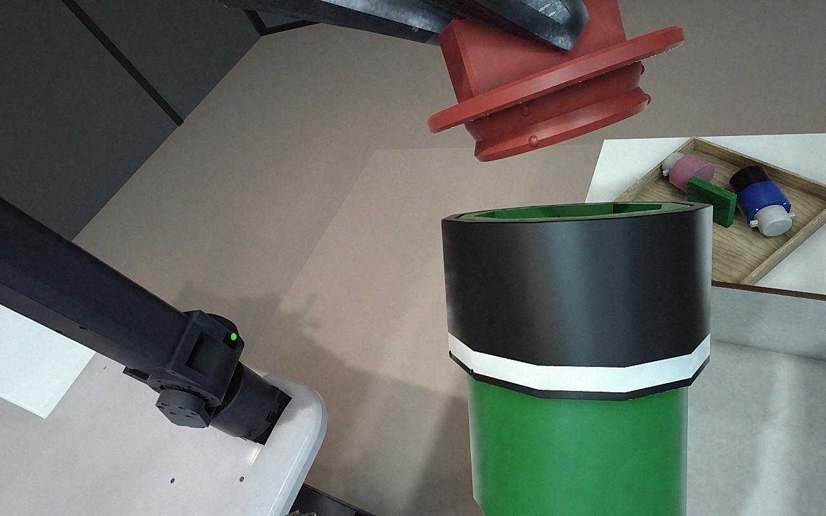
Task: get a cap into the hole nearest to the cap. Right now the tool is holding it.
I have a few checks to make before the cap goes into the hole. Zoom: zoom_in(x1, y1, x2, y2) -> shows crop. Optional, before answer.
zoom_in(410, 0, 740, 330)
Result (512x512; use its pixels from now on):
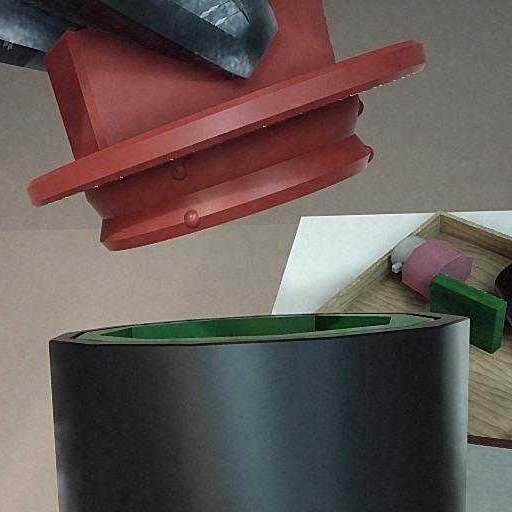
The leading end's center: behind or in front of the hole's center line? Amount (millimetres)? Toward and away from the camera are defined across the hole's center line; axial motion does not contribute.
Can't tell exactly from this view: somewhere between 4.0 mm in front and 7.0 mm behind. I'd look again from closer, or from another side.
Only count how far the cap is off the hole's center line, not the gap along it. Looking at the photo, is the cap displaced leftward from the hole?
Yes
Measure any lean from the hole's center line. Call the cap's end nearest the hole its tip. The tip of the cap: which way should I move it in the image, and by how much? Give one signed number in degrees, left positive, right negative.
12.8°
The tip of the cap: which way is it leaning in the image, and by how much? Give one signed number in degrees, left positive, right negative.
-12.8°
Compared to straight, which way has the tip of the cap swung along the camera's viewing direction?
Away from the camera
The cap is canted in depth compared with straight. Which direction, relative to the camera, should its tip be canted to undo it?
Toward the camera
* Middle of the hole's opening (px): (242,325)
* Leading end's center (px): (229,209)
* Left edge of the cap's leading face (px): (102,250)
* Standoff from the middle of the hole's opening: 18.3 mm
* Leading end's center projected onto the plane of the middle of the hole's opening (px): (232,326)
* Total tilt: 15.9°
